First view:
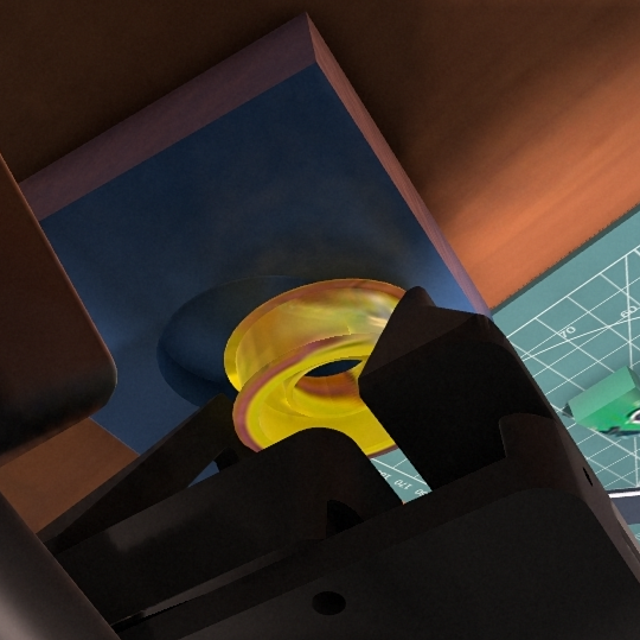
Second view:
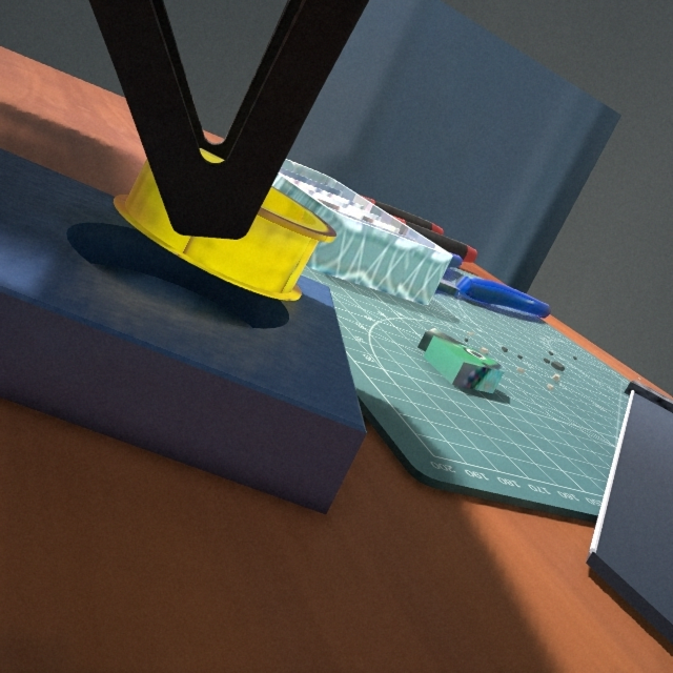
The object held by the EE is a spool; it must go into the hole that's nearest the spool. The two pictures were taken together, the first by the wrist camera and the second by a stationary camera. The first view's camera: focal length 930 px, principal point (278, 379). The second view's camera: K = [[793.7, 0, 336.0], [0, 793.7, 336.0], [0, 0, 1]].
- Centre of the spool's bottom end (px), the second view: (210, 247)
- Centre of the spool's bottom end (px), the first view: (328, 349)
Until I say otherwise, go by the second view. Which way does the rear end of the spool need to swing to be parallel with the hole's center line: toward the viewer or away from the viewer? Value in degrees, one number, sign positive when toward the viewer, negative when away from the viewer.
1
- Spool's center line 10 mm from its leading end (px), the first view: (336, 384)
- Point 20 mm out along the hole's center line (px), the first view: (271, 419)
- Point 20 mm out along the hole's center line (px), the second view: (216, 189)
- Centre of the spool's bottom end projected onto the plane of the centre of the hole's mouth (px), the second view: (203, 264)
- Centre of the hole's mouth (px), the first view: (264, 352)
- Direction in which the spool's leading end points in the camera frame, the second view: [-0.49, 0.84, 0.22]
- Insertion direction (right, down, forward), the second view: [-0.41, 0.87, 0.26]
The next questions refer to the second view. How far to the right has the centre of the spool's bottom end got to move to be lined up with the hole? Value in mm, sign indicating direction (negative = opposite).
-3.5
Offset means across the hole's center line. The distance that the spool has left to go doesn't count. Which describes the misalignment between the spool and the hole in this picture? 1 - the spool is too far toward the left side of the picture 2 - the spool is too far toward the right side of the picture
2
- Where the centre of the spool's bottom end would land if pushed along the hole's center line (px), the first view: (325, 335)
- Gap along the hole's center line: 4.4 mm
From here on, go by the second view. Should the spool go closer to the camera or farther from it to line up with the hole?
Closer
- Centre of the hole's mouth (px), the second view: (182, 273)
